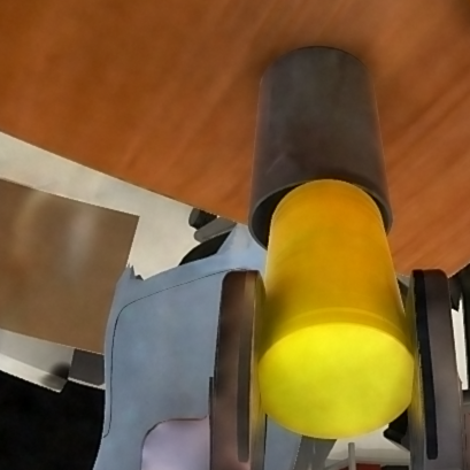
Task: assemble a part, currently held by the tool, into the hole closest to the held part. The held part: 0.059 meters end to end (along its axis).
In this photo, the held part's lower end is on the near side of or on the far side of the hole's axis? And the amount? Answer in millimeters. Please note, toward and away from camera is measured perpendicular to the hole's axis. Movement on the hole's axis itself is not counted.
Near side, 18.1 mm
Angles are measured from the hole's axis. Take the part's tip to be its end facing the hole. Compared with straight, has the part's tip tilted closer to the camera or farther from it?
Farther from the camera.
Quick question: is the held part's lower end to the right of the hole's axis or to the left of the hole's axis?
Right
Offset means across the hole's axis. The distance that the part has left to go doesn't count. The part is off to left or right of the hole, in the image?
Right
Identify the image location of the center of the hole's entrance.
(320, 225)
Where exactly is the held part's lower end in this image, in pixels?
(326, 230)
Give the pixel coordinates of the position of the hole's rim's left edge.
(251, 227)
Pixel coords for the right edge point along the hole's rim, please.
(388, 223)
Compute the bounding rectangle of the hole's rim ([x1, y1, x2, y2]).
[251, 182, 388, 262]
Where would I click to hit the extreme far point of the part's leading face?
(328, 276)
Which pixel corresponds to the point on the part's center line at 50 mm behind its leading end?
(334, 354)
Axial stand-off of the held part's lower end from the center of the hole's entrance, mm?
14.3 mm
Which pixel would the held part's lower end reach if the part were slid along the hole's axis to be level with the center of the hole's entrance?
(325, 188)
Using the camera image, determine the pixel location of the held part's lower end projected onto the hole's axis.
(321, 266)
